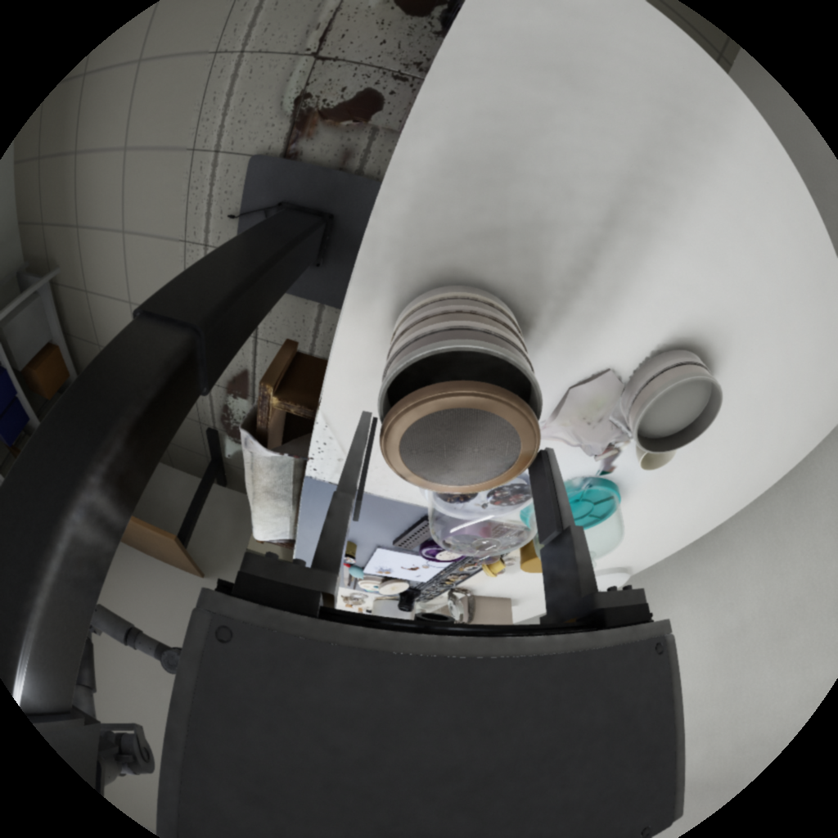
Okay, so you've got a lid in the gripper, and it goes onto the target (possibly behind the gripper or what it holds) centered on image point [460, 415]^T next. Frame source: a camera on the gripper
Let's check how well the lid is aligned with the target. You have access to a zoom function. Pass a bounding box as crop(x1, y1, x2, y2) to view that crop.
crop(330, 250, 630, 550)
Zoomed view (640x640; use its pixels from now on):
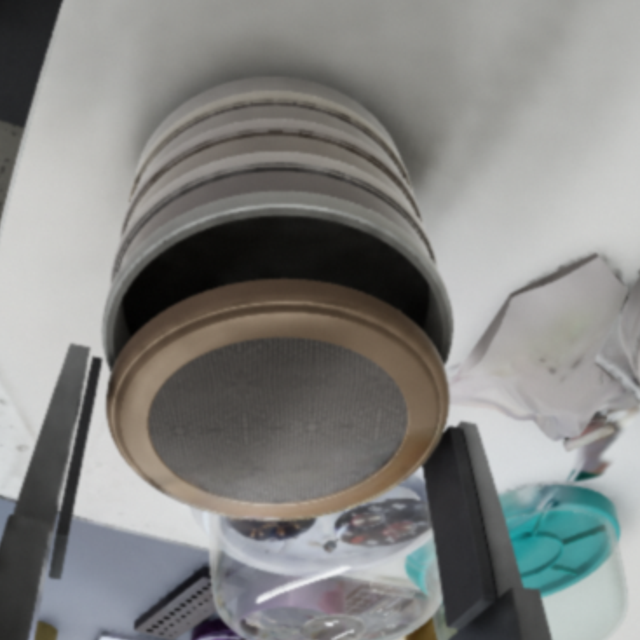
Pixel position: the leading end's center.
[277, 412]
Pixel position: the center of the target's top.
[278, 354]
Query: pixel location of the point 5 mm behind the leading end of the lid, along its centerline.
[278, 430]
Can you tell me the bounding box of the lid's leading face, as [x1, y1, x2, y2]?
[107, 277, 446, 506]
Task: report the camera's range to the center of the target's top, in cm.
14.0 cm
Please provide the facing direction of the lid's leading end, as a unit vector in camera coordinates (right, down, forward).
[0.05, -0.71, 0.70]
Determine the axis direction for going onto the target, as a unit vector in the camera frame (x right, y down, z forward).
[0.06, -0.71, 0.70]
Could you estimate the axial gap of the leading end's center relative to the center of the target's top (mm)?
0.9 mm
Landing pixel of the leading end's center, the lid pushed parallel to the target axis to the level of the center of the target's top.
[277, 408]
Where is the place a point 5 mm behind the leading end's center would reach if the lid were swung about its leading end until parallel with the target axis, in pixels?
[278, 430]
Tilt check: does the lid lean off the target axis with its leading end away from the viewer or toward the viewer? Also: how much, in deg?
0°
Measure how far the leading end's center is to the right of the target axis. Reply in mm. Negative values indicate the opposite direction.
-0.6
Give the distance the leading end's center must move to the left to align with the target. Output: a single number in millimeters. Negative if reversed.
-0.6
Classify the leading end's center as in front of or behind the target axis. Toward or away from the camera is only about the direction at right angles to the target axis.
behind
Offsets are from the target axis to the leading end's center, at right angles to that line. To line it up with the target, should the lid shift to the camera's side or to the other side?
the camera's side
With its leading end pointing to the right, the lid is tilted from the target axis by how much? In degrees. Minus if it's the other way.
0
